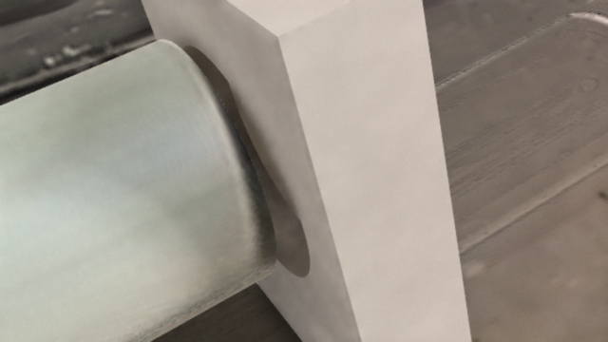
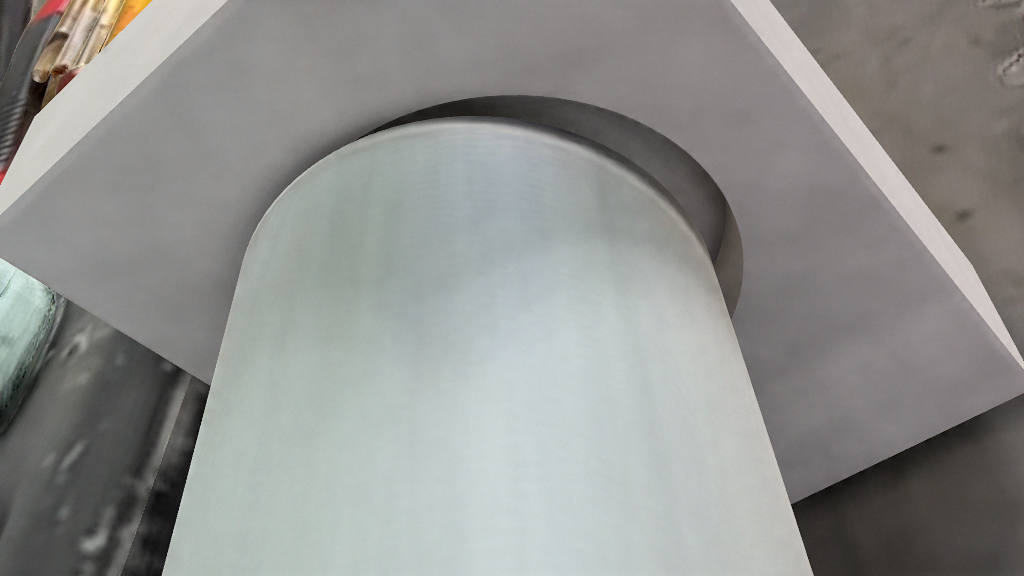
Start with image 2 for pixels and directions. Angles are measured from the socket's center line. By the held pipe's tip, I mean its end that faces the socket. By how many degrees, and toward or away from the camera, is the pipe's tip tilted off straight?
5.3 degrees, away from the camera.
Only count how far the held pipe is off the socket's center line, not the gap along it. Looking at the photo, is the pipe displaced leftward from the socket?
Yes
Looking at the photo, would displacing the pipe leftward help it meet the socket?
No
